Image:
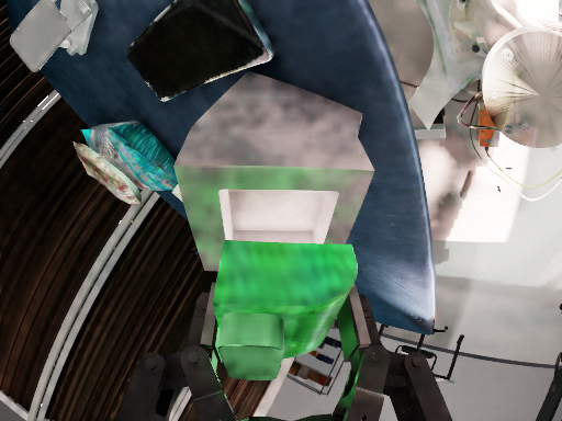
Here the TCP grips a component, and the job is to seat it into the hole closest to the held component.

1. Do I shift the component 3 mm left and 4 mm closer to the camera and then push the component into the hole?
No. Swing the component's rear end 8 deg farther from the camera, pivoting on its leading end. Then make that move, and guide it straight in.

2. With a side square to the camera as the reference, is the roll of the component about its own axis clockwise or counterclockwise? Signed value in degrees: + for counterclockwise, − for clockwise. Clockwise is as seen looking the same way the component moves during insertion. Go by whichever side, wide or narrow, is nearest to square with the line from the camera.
-6

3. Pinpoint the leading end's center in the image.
[283, 282]

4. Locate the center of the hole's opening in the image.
[276, 232]

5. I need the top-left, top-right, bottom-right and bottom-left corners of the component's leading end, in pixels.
[223, 237], [353, 242], [325, 310], [232, 308]

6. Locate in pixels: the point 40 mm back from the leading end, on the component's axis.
[285, 349]

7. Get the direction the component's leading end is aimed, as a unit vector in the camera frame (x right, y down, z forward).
[-0.02, -0.63, 0.77]

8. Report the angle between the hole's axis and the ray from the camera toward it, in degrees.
52 deg

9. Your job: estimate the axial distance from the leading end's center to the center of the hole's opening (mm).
33 mm

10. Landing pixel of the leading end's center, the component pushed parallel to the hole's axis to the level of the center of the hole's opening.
[281, 235]
